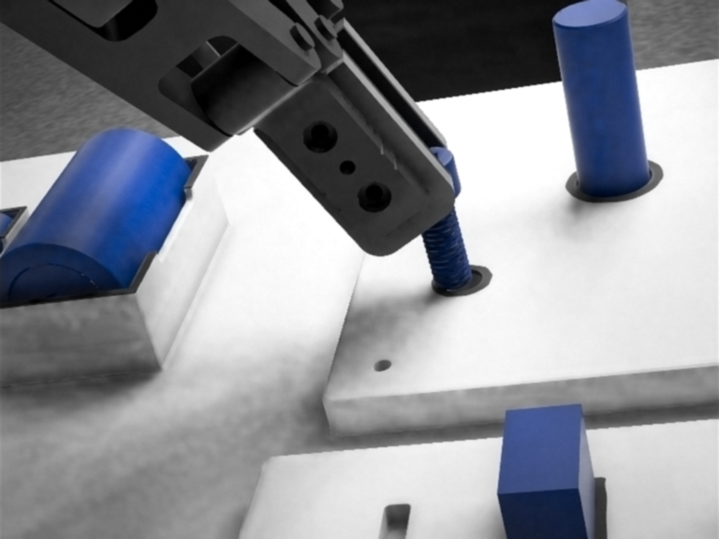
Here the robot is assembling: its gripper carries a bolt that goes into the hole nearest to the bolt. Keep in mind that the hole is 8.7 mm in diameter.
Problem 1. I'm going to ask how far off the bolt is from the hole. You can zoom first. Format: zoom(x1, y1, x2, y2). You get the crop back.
zoom(390, 170, 530, 310)
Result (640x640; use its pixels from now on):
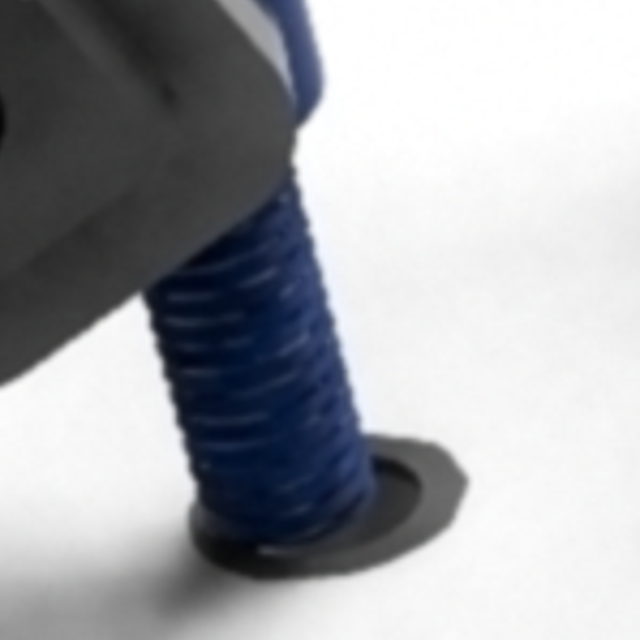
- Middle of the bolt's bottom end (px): (290, 506)
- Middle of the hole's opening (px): (327, 505)
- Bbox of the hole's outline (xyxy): [232, 455, 423, 556]
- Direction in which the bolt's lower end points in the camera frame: [0.26, 0.85, 0.46]
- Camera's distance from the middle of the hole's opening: 29.9 cm
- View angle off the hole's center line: 60 degrees
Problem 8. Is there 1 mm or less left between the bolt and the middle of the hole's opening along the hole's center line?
Yes
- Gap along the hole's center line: 0 mm
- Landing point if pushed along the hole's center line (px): (292, 515)
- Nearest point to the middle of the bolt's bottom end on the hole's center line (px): (325, 496)
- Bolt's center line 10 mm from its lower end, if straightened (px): (249, 318)
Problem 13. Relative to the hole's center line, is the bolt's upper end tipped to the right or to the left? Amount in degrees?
Left, 2 degrees
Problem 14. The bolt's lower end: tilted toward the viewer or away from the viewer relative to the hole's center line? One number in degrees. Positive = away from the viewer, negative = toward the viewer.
-1
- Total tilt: 2 degrees
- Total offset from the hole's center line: 2 mm
